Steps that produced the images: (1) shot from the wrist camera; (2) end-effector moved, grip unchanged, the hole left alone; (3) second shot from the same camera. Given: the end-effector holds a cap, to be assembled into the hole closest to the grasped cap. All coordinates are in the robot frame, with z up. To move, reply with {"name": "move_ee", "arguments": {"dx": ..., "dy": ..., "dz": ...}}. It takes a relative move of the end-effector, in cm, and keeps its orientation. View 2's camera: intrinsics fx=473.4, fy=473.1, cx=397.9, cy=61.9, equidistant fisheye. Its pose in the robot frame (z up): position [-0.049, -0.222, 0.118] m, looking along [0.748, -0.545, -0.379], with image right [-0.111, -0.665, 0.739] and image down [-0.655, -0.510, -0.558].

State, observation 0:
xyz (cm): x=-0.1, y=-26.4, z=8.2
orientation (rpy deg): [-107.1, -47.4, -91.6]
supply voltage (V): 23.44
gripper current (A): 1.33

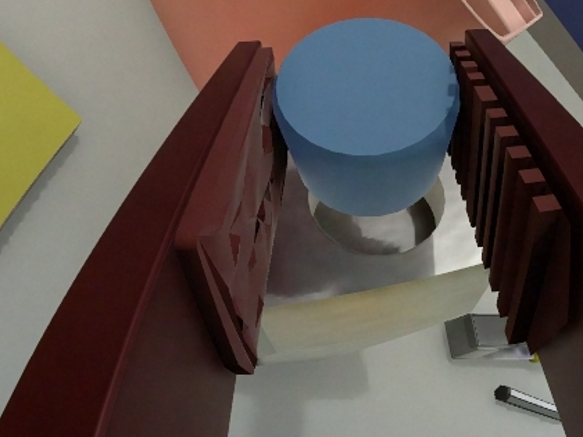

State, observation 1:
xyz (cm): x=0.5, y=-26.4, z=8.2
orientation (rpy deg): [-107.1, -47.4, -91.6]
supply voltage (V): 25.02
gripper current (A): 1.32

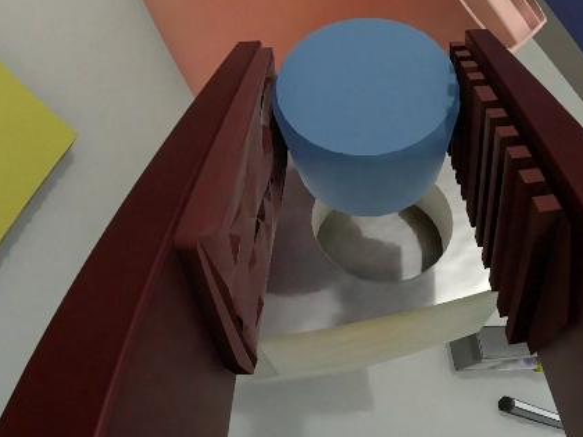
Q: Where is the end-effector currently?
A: x=0.5, y=-26.4, z=8.2
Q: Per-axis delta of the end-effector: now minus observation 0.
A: x=0.6, y=0.0, z=0.0
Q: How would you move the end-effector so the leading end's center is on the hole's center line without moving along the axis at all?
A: {"name": "move_ee", "arguments": {"dx": -0.4, "dy": -0.2, "dz": 0.2}}
